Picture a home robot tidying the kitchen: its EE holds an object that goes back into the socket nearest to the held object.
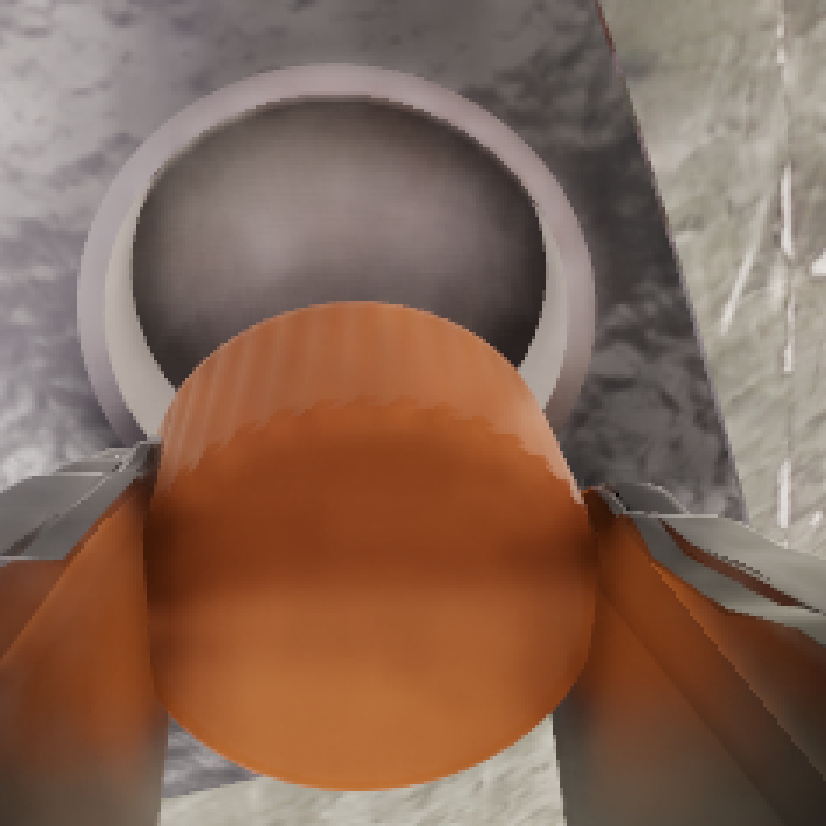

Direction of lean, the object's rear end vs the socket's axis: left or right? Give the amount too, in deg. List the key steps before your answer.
Leading end at (354, 495)
10 mm back along its center line: (362, 575)
If it were straight, that would be at (353, 578)
The difference has a component of 9.1 px right
At about 16.59 px/mm, that's 9.1 / 16.59 = 0.5 mm
Its rear end leans asin(0.5 / 10) = 3° that way, so its leading end points left
Answer: Right, 3°
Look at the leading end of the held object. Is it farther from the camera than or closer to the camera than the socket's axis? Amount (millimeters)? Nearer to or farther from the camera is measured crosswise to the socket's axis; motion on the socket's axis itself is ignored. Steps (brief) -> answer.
Leading end at (354, 495), socket at (335, 328)
Gap along the axis ≈ 2.0 mm
Pushed straight in, it lands at (354, 481)
Its miss has a component of 152.7 px farther from the camera
Scale that way ≈ 13.23 px/mm
Offset = 152.7 / 13.23 = 11.5 mm
Answer: Farther, 11.5 mm
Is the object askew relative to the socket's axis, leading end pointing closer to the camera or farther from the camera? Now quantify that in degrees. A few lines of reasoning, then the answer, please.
Leading end at (354, 495)
10 mm back along its center line: (362, 575)
If it were straight, that would be at (353, 578)
The difference has a component of 2.7 px closer to the camera
At about 13.44 px/mm, that's 2.7 / 13.44 = 0.2 mm
Its rear end leans asin(0.2 / 10) = 1° that way, so its leading end points farther from the camera
Answer: Farther, 1°
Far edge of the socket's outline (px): (329, 528)
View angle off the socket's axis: 22°
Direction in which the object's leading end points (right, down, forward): [-0.10, -0.29, 0.95]
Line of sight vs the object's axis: 29°
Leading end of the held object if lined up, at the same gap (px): (334, 339)
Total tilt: 3°
